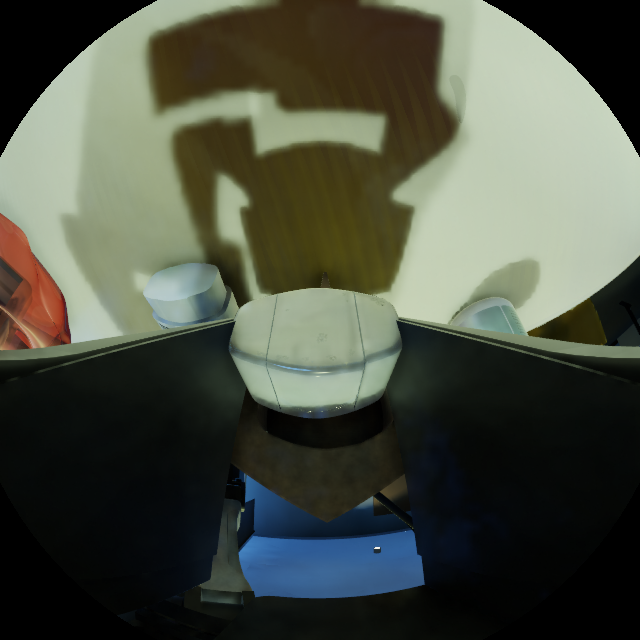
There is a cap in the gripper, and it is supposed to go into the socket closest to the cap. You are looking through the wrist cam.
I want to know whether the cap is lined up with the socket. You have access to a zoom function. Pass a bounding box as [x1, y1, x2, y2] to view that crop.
[150, 240, 450, 540]
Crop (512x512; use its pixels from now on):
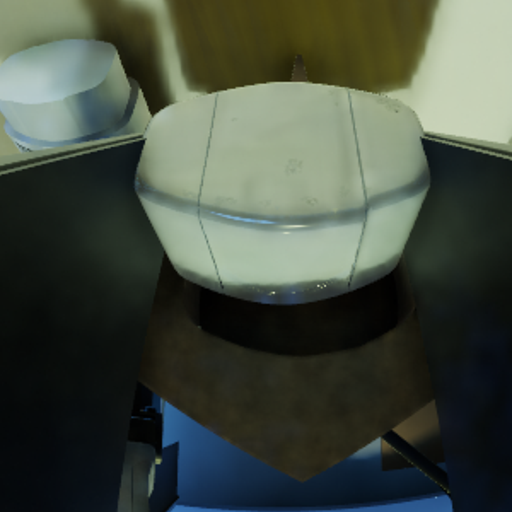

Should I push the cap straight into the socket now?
Not yet. Swing the cap's tail end 6° toward the camera, pivoting on its leading end. Move the cap 3 mm right and 8 mm toward the camera. Then slide it straight in.
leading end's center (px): [285, 232]
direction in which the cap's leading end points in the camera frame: [0.01, 0.70, 0.72]
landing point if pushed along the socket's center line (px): [285, 241]
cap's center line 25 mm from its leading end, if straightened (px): [283, 161]
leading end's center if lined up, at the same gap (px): [300, 270]
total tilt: 6°
